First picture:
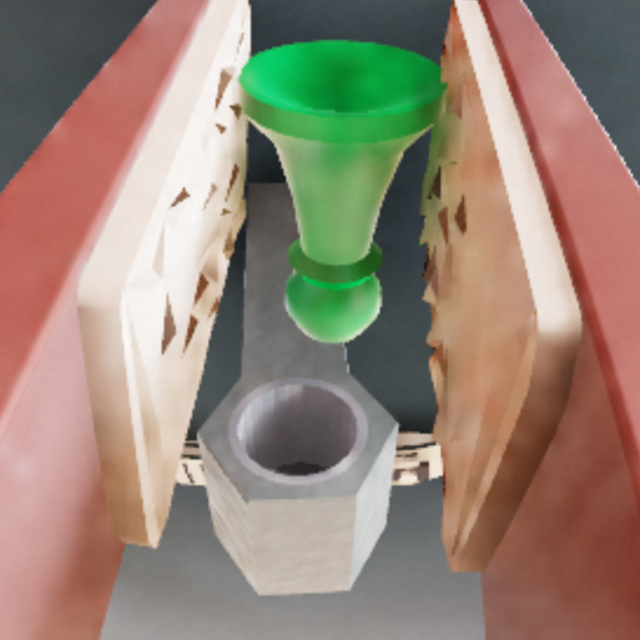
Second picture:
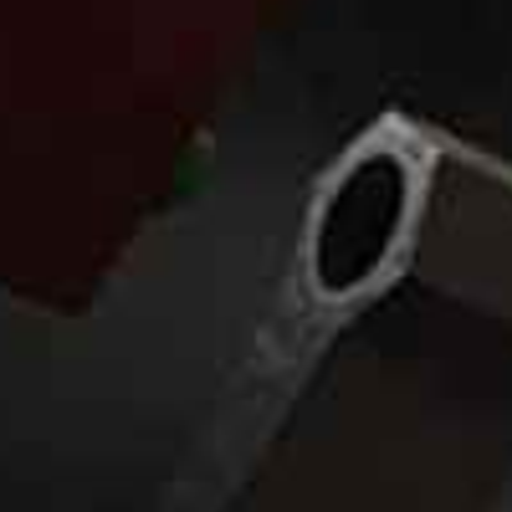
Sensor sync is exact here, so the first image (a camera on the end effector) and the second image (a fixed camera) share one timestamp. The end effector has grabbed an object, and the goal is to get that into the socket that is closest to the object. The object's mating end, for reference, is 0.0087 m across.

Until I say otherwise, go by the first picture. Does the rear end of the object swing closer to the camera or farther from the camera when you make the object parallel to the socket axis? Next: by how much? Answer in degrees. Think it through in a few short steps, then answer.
If it were straight, the object would be seen about 43° from end-on
It's seen about 50° from end-on
Its rear end leans 50 - 43 = 7° farther from the camera, so its leading end points closer to the camera
Final answer: 7° closer
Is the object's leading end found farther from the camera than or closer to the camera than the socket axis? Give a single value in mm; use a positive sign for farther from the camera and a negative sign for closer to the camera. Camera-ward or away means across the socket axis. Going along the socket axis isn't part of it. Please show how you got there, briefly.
The first picture: leading end at (331, 330), socket at (298, 428)
The second picture: leading end at (206, 178), socket at (359, 222)
Let g be the gap along the axis, d the offset away from the first picture's camera, and s the offset to the right in the first picture
s ≈ 3.2 mm
In the first picture it looks 9.5 mm out along the axis: 0.59 g + 0.81 d - 0.03 s = 9.5
In the second picture it looks 12.6 mm out along the axis: 0.87 g + 0.13 d + 0.48 s = 12.6
Solving: g = 12.3 mm, d = 2.9 mm
Final answer: +2.9
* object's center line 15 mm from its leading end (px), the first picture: (337, 196)
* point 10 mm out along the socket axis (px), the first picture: (296, 368)
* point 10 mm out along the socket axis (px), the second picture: (259, 175)
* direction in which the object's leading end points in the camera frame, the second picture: [0.88, 0.24, 0.41]
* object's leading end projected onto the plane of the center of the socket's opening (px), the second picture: (328, 234)
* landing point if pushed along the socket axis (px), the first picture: (329, 406)
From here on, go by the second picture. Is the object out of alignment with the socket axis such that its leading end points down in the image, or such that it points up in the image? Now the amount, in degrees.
7° up
